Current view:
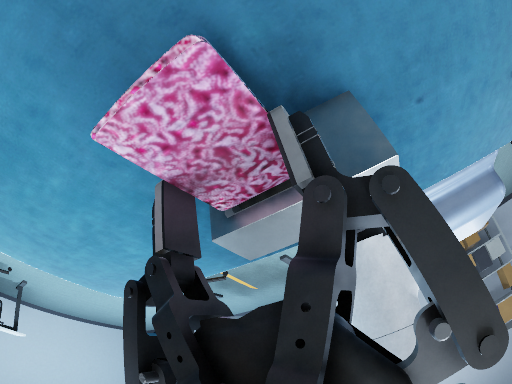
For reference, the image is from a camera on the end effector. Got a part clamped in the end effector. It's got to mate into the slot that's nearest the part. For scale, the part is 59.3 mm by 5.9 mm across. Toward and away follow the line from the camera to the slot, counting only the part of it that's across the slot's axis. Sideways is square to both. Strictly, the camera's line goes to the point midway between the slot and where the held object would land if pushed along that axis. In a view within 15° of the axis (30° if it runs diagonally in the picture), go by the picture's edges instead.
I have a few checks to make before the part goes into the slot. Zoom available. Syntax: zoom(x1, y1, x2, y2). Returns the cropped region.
zoom(80, 0, 370, 290)
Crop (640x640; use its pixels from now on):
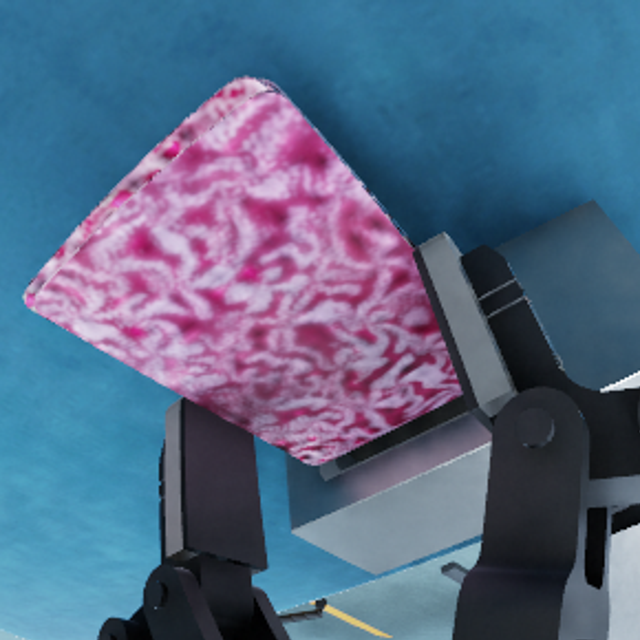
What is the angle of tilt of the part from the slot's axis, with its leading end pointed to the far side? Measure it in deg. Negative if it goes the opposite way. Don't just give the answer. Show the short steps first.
If it were straight, the part would be seen about 42° from end-on
It's seen about 38° from end-on
Its tail end leans 42 - 38 = 4° to the near side, so its leading end points to the far side
Answer: 4
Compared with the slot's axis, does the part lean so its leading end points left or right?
right
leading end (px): (403, 413)
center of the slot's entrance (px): (431, 413)
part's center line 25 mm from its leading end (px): (348, 370)
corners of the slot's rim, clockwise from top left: (333, 447), (531, 350), (542, 375), (337, 473)
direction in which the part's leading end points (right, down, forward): [0.51, 0.37, 0.78]
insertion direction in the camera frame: [0.49, 0.46, 0.74]
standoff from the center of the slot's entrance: 7.9 mm
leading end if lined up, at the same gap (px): (418, 398)
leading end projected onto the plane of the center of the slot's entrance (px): (417, 428)
